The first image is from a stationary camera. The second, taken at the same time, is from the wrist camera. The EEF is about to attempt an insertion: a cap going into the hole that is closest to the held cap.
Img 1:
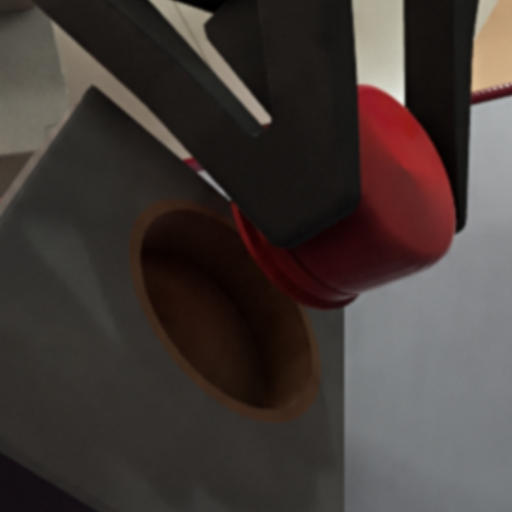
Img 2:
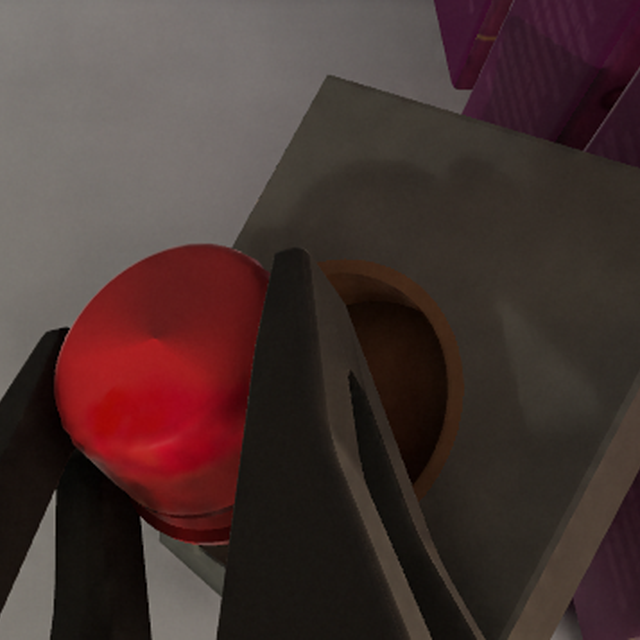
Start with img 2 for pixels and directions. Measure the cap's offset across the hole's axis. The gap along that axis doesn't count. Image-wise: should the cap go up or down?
Up
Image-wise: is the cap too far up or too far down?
Too far down
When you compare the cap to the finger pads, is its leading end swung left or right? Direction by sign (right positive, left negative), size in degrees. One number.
1
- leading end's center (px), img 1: [299, 217]
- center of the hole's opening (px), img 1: [232, 303]
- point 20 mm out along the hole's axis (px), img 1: [319, 237]
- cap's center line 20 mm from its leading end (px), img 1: [399, 167]
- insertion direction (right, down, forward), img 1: [-0.67, 0.55, 0.50]
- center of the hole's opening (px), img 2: [319, 400]
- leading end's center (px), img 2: [237, 427]
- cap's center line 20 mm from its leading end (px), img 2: [160, 344]
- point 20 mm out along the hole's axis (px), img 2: [246, 359]
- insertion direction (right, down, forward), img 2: [0.49, 0.32, 0.81]
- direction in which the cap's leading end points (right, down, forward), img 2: [0.42, 0.55, 0.72]
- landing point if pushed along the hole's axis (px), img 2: [298, 454]
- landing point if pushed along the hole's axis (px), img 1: [233, 269]
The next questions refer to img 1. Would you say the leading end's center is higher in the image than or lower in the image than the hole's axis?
higher
